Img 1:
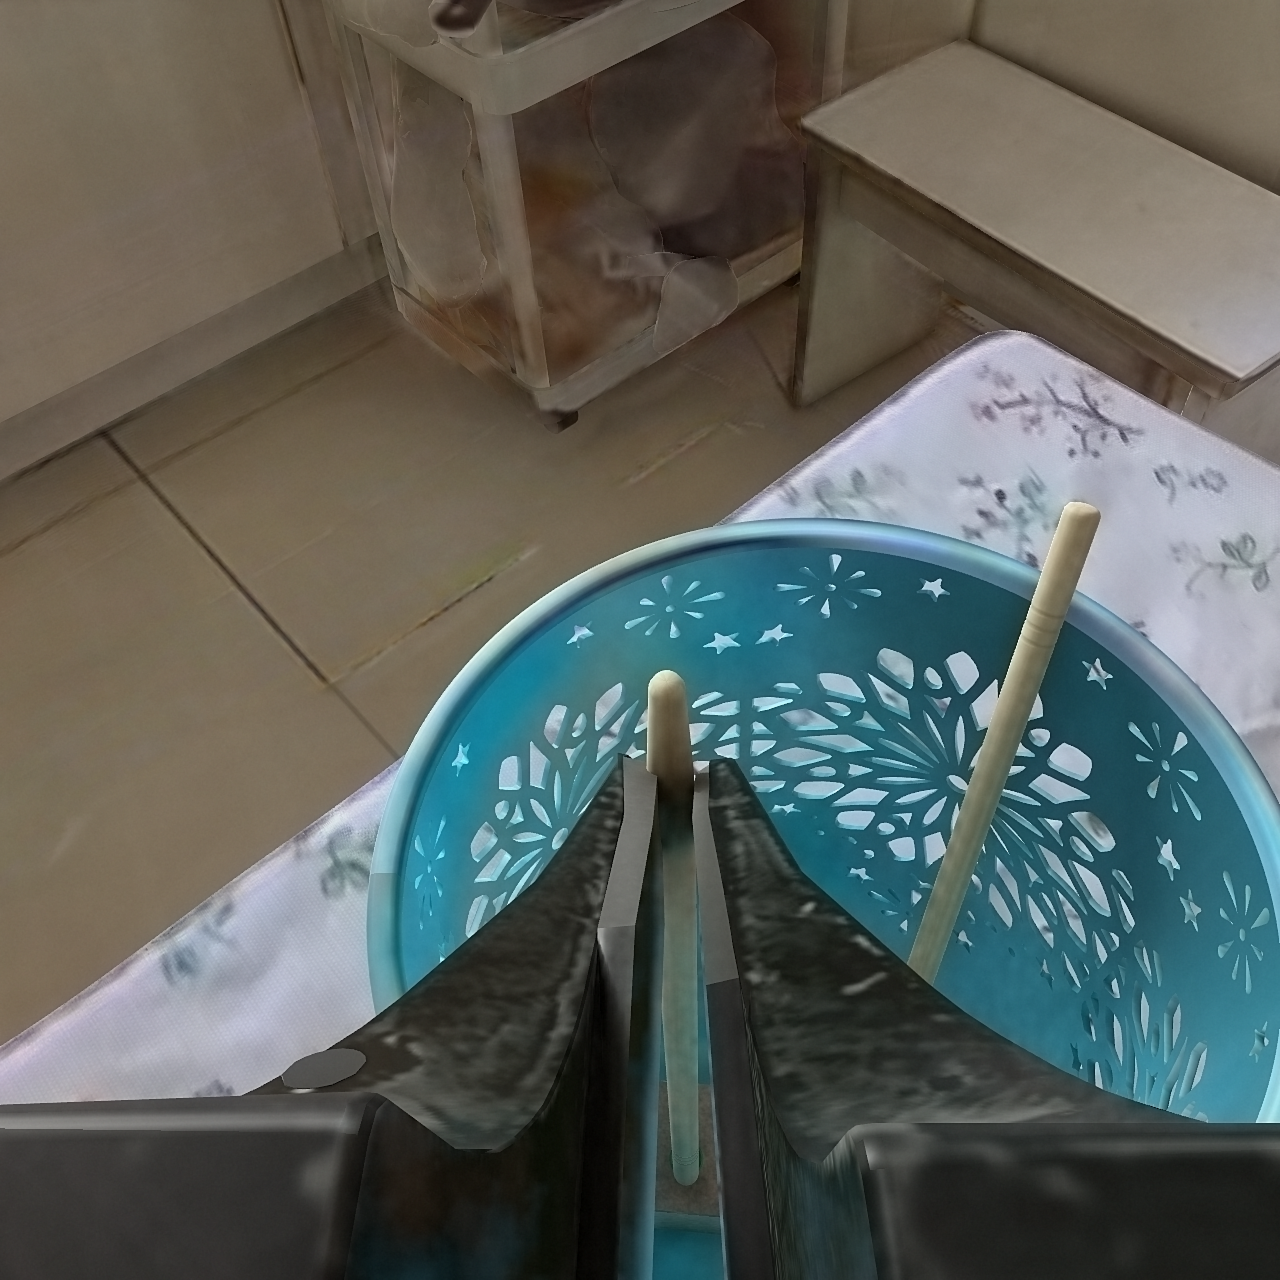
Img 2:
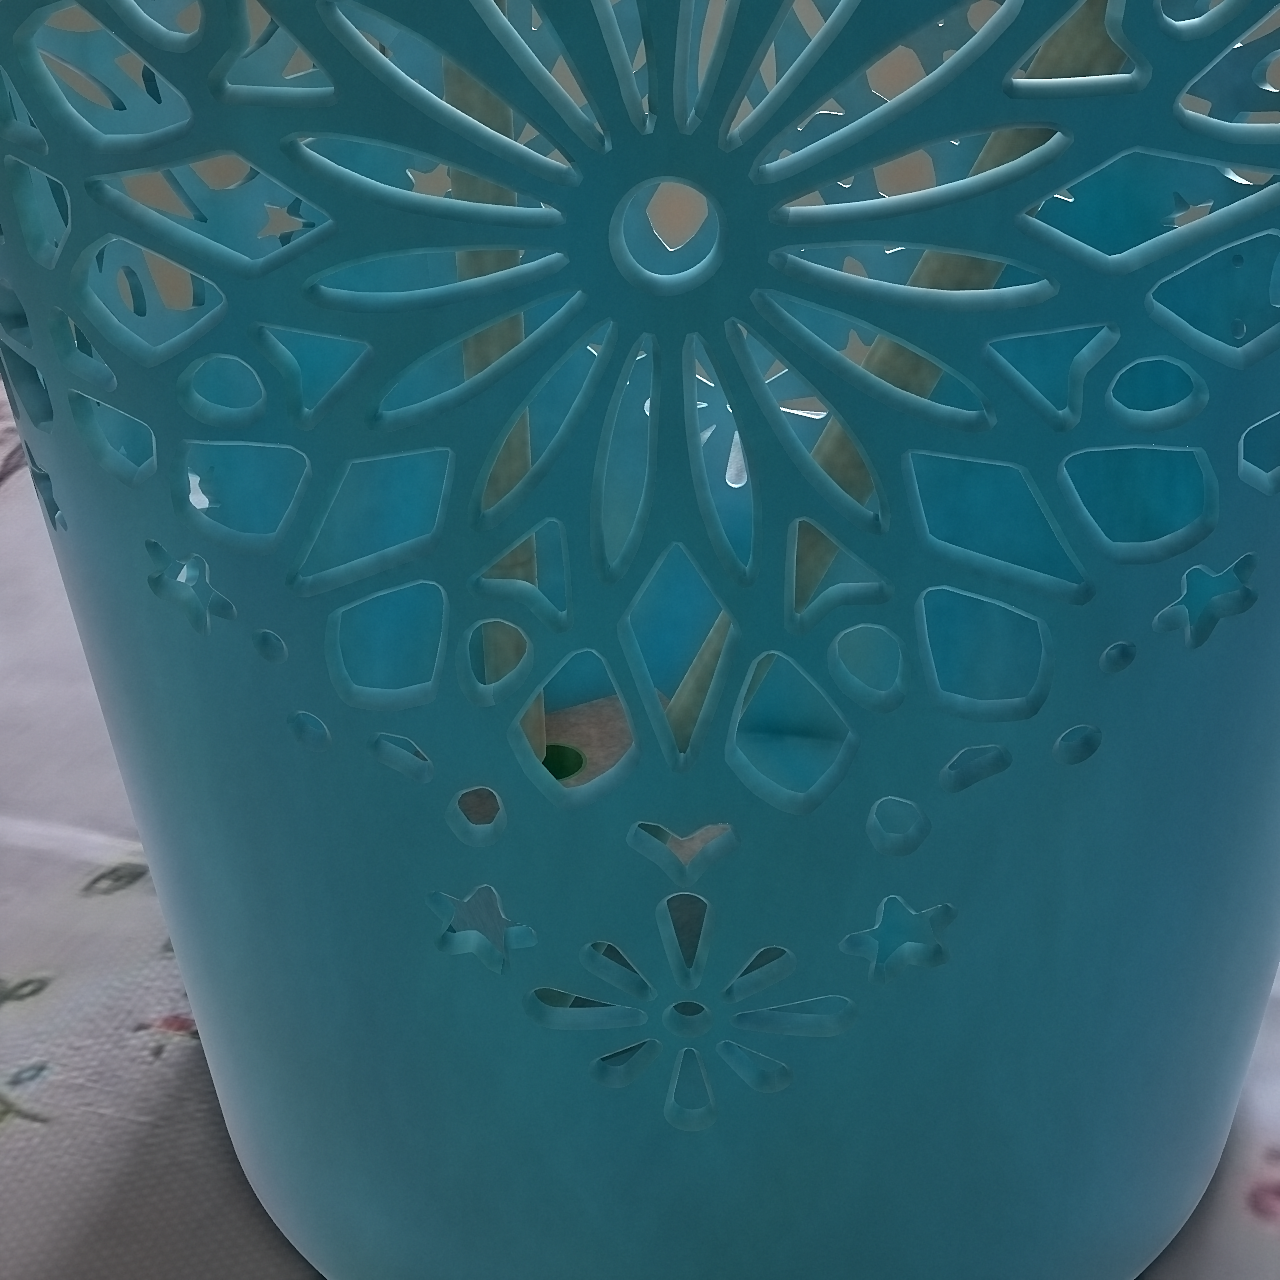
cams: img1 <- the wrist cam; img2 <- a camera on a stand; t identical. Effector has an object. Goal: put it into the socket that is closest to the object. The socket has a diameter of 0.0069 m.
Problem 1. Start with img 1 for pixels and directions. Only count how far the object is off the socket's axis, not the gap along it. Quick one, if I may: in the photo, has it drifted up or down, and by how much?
Down, 3.5 mm
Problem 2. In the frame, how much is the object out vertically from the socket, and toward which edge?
3.5 mm, toward the bottom edge
